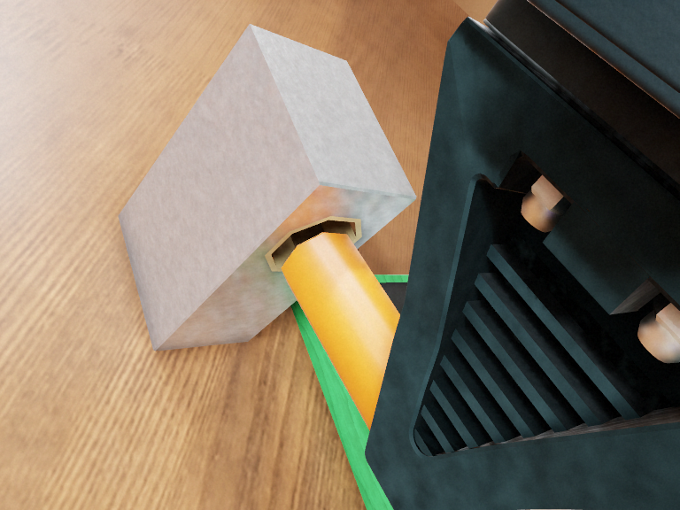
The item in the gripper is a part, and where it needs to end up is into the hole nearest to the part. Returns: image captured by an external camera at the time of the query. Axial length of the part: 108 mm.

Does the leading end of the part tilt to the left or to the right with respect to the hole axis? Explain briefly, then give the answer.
Leading end at x=315, y=255
30 mm back along its center line: x=375, y=355
If it were straight, that would be at x=360, y=367
The difference has a component of 17.8 px to the right
At about 4.45 px/mm, that's 17.8 / 4.45 = 4.0 mm
Its tail end leans asin(4.0 / 30) = 8° that way, so its leading end points to the left
So: left

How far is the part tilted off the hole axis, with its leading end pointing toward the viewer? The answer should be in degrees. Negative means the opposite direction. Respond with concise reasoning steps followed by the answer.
If it were straight, the part would be seen about 66° from end-on
It's seen about 59° from end-on
Its tail end leans 66 - 59 = 7° toward the viewer, so its leading end points away from the viewer
So: -7

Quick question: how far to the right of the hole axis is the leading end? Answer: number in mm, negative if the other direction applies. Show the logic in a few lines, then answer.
Leading end at x=315, y=255, hole at x=315, y=245
Gap along the axis ≈ 2.4 mm
Pushed straight in, it lands at x=311, y=247
Its miss has a component of 3.9 px to the left
Scale that way ≈ 4.02 px/mm
Offset = 3.9 / 4.02 = 1.0 mm
So: -1.0

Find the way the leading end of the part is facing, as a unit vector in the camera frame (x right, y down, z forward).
[-0.47, -0.73, 0.49]

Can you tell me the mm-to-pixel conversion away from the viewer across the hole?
1.7
